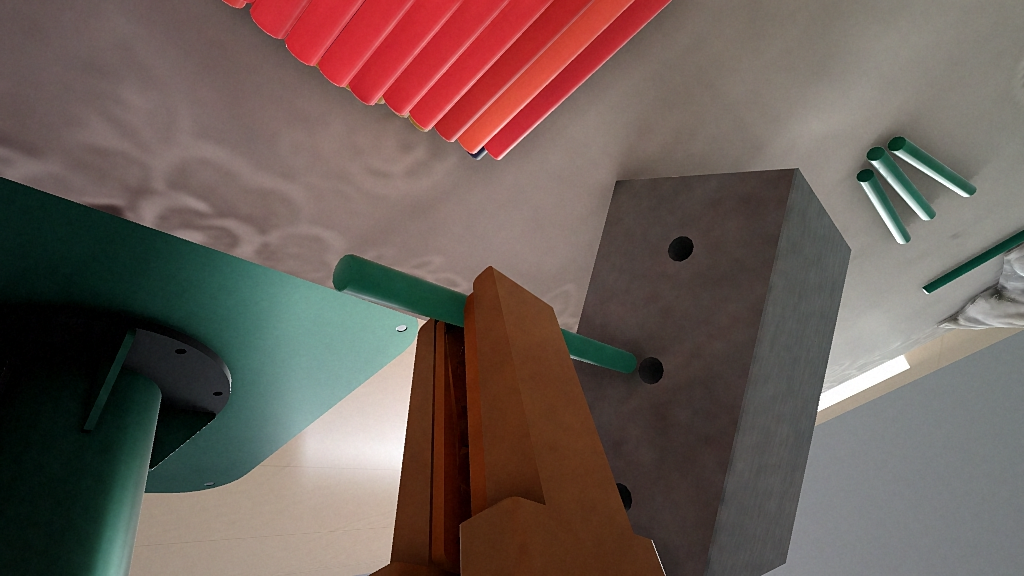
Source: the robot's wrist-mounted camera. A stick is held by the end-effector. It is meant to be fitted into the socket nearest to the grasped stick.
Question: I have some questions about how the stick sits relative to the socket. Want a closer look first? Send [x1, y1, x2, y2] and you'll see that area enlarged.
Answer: [540, 260, 690, 410]
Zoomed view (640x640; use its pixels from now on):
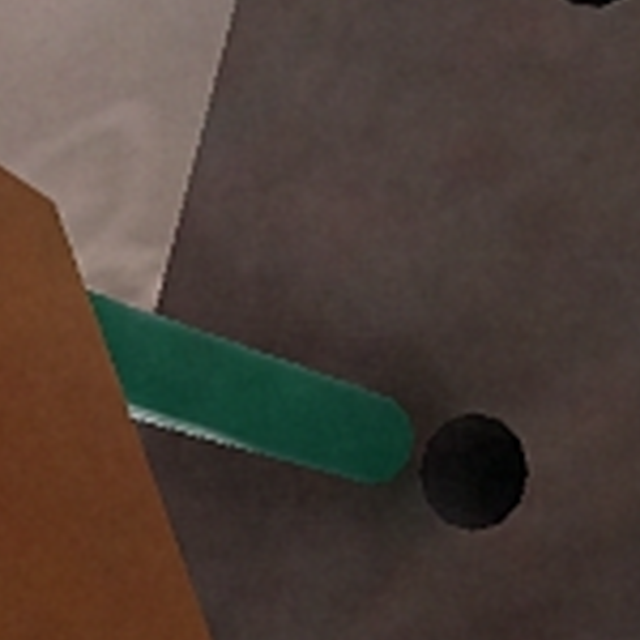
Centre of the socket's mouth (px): (472, 471)
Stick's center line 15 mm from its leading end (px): (237, 395)
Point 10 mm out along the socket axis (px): (375, 445)
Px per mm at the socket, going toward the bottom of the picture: 18.6
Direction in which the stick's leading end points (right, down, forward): [0.65, 0.27, 0.71]
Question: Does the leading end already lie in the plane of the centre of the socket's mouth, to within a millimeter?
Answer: Yes
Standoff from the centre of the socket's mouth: 0.6 mm
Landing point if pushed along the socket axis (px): (380, 441)
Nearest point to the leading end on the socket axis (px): (467, 470)
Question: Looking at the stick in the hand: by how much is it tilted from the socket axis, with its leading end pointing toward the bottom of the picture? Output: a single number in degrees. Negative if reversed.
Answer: +1
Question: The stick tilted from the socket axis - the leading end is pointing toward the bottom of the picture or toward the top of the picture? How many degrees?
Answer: 1° down
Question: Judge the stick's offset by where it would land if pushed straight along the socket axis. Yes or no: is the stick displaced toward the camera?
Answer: No
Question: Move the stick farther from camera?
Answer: No
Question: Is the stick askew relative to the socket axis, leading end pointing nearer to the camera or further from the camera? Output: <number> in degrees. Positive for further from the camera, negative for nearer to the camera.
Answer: +4
